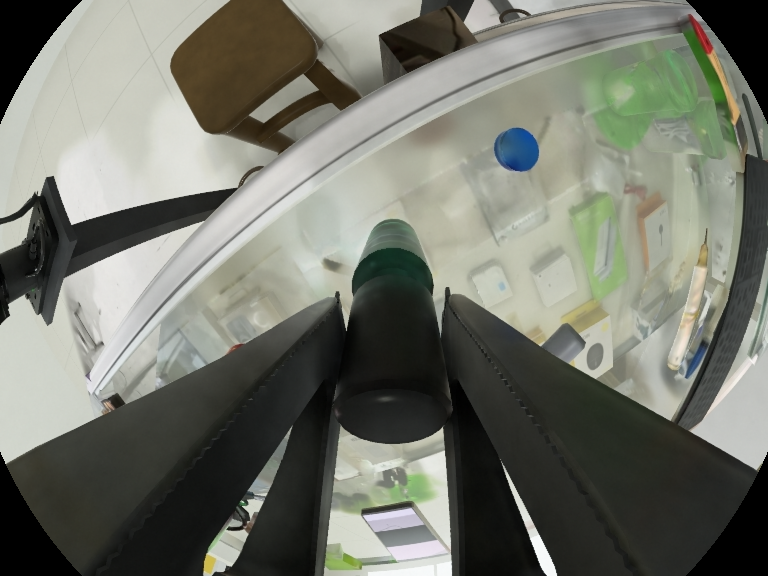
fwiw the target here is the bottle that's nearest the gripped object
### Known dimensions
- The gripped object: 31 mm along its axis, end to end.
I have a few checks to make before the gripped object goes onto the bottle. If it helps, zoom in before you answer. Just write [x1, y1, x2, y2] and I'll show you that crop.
[270, 120, 590, 440]
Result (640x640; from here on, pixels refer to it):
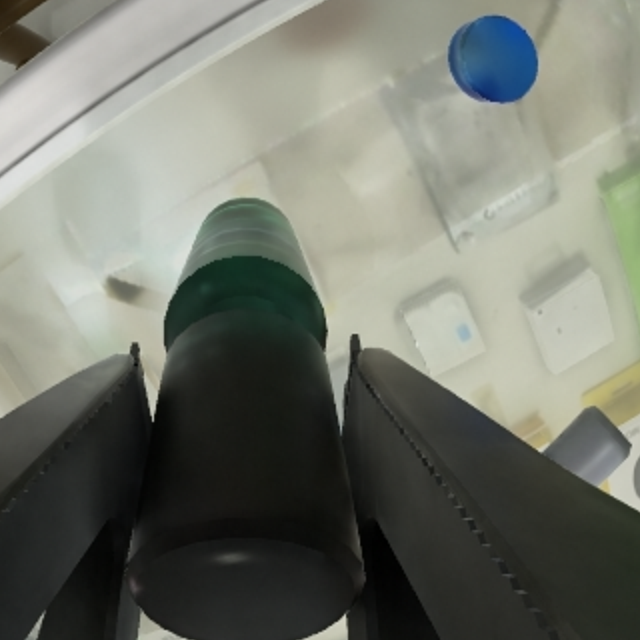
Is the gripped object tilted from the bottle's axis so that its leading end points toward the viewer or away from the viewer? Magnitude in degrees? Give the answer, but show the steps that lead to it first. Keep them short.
If it were straight, the gripped object would be seen about 26° from end-on
It's seen about 38° from end-on
Its back end leans 38 - 26 = 12° away from the viewer, so its leading end points toward the viewer
=> 12 degrees toward
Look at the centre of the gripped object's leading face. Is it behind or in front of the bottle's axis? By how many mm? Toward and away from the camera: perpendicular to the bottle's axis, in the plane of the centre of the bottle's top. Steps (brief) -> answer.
Leading end at (246, 380), bottle at (245, 351)
Gap along the axis ≈ 20.5 mm
Pushed straight on, it lands at (246, 323)
Its miss has a component of 28.6 px toward the viewer
Scale that way ≈ 5.8 px/mm
Offset = 28.6 / 5.8 = 4.9 mm
=> 4.9 mm in front
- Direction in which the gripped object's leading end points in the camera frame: [0.03, -0.55, 0.84]
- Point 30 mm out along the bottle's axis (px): (243, 455)
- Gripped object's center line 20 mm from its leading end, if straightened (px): (244, 473)
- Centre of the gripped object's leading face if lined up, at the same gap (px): (244, 414)
